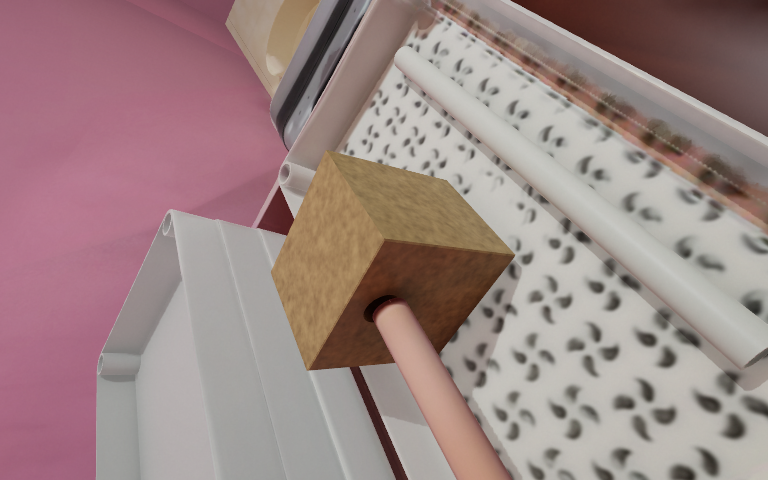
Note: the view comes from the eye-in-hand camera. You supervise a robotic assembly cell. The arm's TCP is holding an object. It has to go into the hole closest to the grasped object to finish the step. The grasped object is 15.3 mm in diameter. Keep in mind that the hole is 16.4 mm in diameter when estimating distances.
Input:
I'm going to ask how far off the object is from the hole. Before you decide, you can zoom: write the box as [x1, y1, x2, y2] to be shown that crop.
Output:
[330, 260, 480, 410]
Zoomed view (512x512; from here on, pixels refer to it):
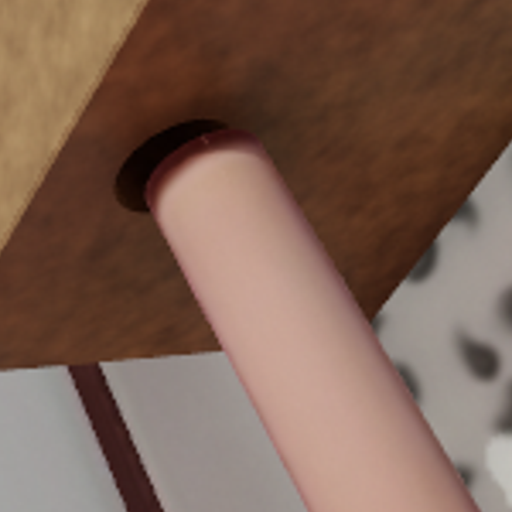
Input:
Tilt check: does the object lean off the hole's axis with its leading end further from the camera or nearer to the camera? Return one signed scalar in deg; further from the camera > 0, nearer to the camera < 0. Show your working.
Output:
If it were straight, the object would be seen about 58° from end-on
It's seen about 60° from end-on
Its rear end leans 60 - 58 = 2° further from the camera, so its leading end points nearer to the camera
Answer: -2
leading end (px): (203, 171)
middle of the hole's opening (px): (176, 167)
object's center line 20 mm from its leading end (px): (280, 308)
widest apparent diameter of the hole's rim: 136 px
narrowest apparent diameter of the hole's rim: 74 px
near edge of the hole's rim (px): (157, 133)
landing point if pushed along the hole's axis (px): (194, 156)
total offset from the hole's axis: 2.6 mm
